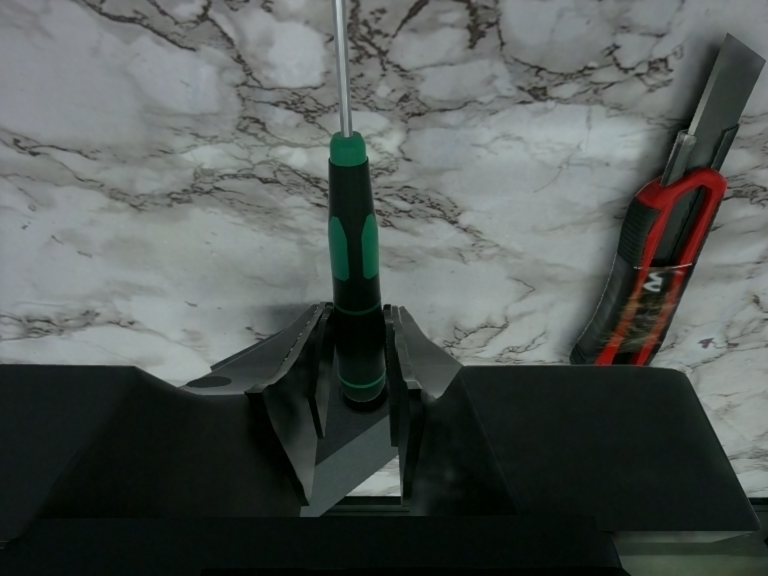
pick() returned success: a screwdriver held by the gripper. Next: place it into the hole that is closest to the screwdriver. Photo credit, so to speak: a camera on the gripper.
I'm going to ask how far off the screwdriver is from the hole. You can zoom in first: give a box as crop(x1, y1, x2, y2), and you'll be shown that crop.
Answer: crop(270, 250, 490, 470)
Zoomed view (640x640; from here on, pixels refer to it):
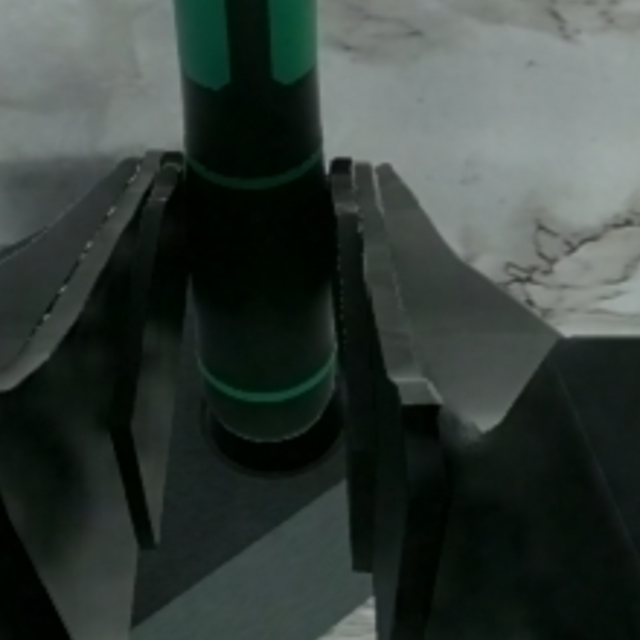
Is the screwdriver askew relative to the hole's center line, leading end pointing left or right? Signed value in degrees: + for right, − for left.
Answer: 0
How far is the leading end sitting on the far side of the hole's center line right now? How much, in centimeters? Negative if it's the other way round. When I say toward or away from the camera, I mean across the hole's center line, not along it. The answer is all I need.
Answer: -0.20
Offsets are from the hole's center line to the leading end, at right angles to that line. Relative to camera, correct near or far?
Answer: Far
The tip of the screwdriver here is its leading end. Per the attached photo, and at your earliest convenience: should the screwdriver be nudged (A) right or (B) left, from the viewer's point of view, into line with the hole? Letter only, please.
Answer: A
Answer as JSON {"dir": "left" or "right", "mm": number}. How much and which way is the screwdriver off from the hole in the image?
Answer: {"dir": "left", "mm": 0.7}
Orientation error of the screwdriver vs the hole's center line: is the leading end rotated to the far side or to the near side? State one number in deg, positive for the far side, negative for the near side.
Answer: -1
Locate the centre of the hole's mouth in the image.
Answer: [275, 411]
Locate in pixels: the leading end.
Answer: [269, 396]
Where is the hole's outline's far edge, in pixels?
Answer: [271, 356]
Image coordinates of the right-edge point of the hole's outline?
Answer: [344, 405]
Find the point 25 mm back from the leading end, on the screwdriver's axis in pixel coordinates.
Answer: [262, 276]
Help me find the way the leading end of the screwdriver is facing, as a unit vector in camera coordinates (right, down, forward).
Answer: [0.01, 0.77, 0.64]
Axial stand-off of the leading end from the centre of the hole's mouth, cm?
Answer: 0.65 cm
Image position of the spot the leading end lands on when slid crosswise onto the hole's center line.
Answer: [274, 384]
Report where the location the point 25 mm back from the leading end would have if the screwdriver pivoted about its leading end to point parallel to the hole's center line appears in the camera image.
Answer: [261, 278]
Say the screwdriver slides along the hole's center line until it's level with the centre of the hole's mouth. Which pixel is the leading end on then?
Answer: [271, 423]
